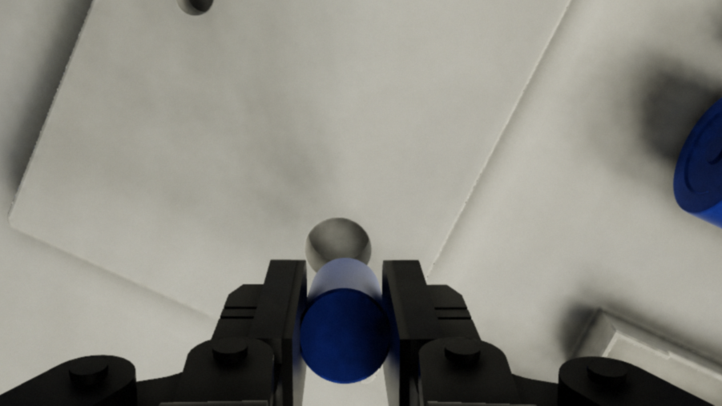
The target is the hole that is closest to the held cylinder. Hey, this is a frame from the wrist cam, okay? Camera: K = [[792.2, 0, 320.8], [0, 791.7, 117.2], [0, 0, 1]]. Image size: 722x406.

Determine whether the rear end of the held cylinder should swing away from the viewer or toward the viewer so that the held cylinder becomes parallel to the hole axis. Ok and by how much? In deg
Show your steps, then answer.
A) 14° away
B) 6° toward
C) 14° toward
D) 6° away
If it were straight, the held cylinder would be seen about 23° from end-on
It's seen about 9° from end-on
Its rear end leans 23 - 9 = 14° toward the viewer, so its leading end points away from the viewer
Answer: A

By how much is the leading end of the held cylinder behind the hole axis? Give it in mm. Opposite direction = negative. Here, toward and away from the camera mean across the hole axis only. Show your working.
Leading end at (345, 292), hole at (337, 249)
Gap along the axis ≈ 19.4 mm
Pushed straight in, it lands at (346, 262)
Its miss has a component of 12.2 px away from the viewer
Scale that way ≈ 3.71 px/mm
Offset = 12.2 / 3.71 = 3.3 mm
Answer: +3.3

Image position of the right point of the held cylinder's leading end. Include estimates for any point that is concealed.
(380, 294)

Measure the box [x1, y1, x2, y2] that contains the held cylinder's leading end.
[310, 257, 380, 327]

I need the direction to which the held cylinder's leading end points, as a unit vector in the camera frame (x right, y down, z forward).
[0.03, 0.07, 1.00]

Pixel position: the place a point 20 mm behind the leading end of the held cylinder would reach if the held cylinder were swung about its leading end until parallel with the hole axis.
(344, 331)
